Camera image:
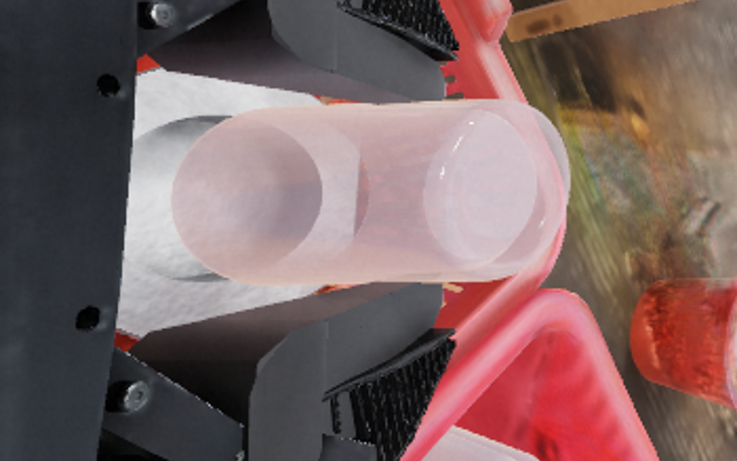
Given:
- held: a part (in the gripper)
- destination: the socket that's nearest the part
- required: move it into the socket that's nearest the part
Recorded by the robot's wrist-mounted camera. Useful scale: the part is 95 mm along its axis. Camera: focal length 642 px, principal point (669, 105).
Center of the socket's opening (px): (223, 196)
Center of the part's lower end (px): (284, 194)
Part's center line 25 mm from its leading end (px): (337, 193)
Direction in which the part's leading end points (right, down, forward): [-0.90, 0.07, 0.43]
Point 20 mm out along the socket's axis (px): (247, 196)
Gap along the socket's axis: 39.2 mm
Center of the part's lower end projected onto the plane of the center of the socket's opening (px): (234, 195)
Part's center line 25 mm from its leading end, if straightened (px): (323, 192)
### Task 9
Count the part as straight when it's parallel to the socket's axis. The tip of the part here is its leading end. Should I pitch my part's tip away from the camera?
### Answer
Yes.
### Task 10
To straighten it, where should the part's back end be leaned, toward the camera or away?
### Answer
It should be leaned toward the camera.
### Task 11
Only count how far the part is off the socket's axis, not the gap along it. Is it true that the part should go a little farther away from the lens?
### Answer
No
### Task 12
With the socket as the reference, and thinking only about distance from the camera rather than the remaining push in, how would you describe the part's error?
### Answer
Further from the camera than the target
